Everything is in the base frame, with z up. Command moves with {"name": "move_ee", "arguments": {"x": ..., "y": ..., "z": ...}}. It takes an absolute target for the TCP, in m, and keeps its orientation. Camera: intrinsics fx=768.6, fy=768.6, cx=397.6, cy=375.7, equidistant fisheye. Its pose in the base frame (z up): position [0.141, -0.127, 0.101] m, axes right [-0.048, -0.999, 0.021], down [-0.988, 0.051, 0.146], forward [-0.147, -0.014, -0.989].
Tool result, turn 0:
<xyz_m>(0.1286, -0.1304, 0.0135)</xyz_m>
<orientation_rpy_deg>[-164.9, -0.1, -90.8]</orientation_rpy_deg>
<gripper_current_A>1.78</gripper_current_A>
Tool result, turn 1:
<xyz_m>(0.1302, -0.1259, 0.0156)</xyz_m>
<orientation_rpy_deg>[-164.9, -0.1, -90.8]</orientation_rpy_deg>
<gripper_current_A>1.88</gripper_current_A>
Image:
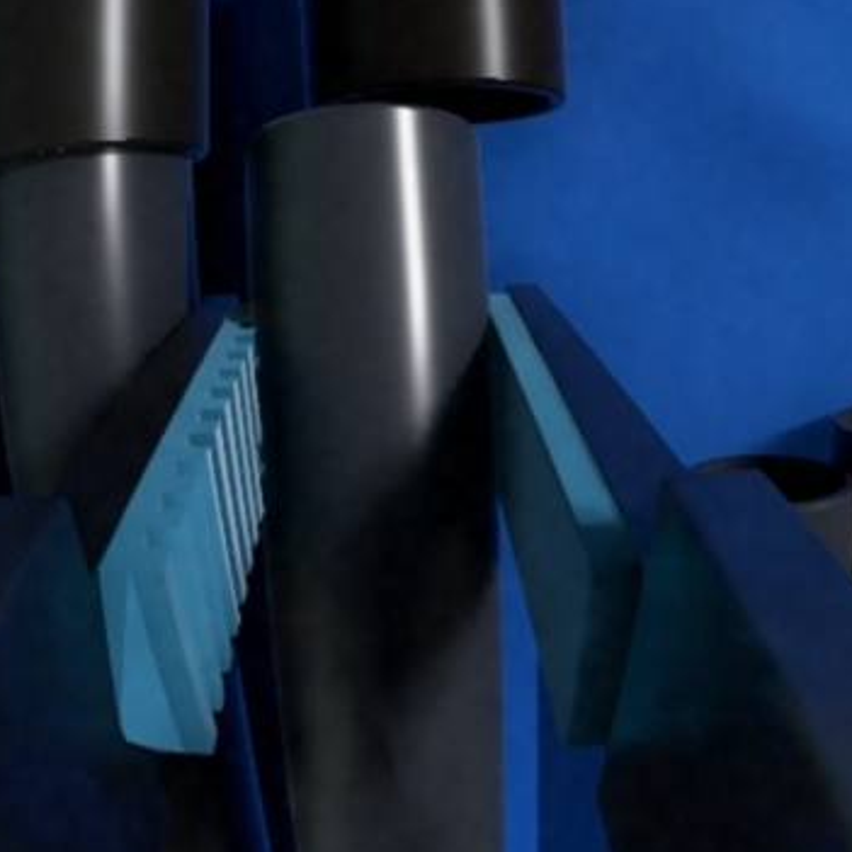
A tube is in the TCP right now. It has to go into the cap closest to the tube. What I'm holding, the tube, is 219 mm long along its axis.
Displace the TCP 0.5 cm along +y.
{"name": "move_ee", "arguments": {"x": 0.1302, "y": -0.1209, "z": 0.0156}}
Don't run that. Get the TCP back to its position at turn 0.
{"name": "move_ee", "arguments": {"x": 0.1286, "y": -0.1304, "z": 0.0135}}
